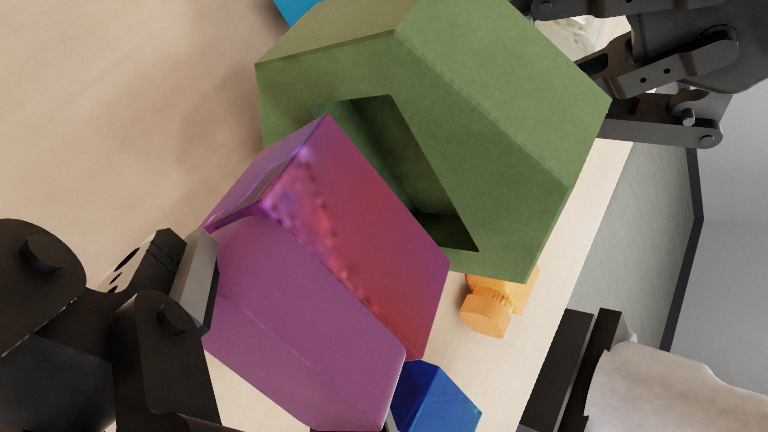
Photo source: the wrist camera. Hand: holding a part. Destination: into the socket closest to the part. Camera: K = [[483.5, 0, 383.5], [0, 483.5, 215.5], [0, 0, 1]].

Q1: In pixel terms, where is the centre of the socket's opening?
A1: [397, 182]
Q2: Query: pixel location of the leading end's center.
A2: [358, 207]
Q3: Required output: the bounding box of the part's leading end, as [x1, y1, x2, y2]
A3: [259, 110, 453, 279]
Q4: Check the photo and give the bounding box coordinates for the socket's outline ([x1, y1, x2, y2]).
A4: [305, 93, 480, 252]
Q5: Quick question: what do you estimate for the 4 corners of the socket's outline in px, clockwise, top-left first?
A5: [305, 104], [390, 93], [480, 252], [401, 241]
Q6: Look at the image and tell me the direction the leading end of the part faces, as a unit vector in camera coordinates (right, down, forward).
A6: [0.31, -0.68, 0.67]
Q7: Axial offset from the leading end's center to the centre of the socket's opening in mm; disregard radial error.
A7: 12.8 mm
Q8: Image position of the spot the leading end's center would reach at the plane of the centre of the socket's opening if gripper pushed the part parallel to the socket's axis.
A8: [378, 178]
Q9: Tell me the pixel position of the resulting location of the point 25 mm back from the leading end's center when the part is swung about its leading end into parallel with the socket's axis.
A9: [313, 271]
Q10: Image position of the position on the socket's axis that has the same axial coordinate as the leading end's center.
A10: [377, 212]
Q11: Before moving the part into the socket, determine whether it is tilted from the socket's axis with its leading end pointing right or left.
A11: Left
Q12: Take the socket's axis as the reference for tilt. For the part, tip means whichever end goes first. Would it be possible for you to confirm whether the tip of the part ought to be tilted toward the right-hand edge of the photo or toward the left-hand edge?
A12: It ought to be tilted toward the right-hand edge.
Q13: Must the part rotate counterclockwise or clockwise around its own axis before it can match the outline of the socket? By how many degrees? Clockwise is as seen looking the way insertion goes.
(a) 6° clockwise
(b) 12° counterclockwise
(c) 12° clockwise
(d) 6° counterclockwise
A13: c
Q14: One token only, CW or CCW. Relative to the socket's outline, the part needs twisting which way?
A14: CW
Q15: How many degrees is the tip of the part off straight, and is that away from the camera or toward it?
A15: 15°, away from the camera
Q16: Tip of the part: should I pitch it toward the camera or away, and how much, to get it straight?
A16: Toward, 15°
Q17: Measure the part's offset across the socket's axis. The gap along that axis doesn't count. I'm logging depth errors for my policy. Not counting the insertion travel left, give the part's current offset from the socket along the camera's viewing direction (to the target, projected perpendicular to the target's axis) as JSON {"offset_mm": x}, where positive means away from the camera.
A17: {"offset_mm": 4.7}
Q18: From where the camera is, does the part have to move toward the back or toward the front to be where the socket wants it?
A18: front
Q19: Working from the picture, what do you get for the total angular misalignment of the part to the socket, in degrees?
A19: 17
